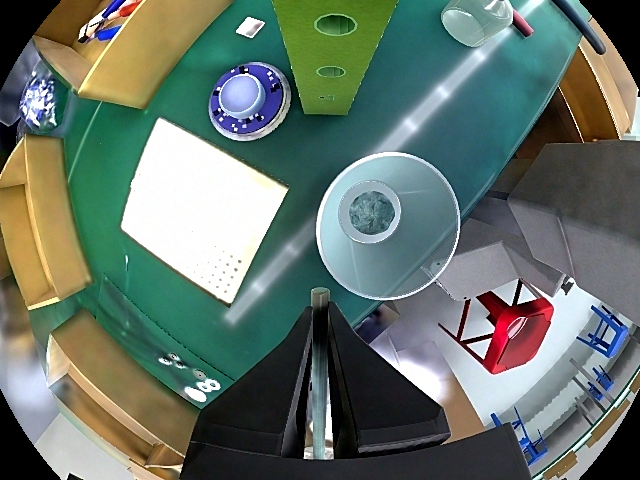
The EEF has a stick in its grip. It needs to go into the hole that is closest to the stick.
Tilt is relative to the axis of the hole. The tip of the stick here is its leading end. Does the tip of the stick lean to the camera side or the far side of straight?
It leans to the far side, by 7.0°.

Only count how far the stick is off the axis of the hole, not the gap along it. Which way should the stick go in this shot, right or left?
It should go right.

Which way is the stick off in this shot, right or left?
It's off to the left.

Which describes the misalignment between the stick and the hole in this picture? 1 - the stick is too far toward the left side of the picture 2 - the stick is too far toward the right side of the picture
1
